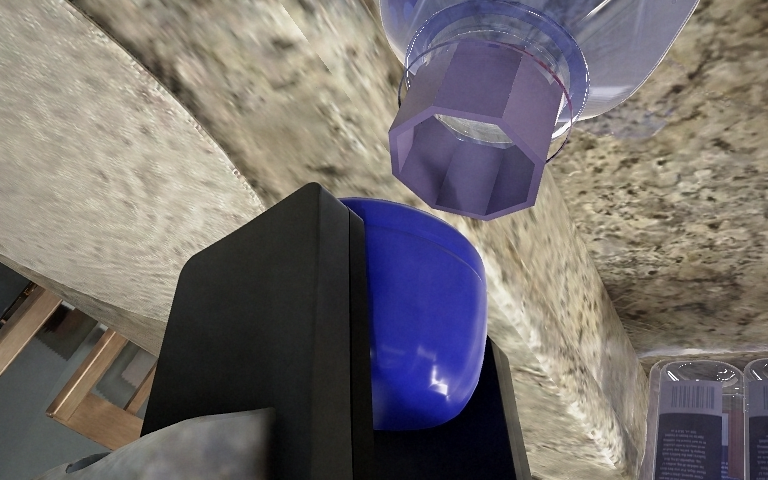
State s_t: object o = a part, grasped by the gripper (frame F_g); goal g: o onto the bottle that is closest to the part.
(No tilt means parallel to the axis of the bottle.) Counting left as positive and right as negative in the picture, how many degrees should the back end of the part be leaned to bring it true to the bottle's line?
11°
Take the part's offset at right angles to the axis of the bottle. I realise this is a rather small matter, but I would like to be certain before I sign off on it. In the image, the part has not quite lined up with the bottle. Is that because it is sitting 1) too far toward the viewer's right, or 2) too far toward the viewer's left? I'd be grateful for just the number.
2
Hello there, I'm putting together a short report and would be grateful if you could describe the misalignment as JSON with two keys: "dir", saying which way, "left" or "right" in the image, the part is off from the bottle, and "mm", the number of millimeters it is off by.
{"dir": "left", "mm": 7.3}
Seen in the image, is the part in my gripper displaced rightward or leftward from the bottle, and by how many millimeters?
Leftward, 7.3 mm
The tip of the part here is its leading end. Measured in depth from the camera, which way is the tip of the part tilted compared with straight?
Away from the camera
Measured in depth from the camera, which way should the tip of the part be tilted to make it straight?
Toward the camera
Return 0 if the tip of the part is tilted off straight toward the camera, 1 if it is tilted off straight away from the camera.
1
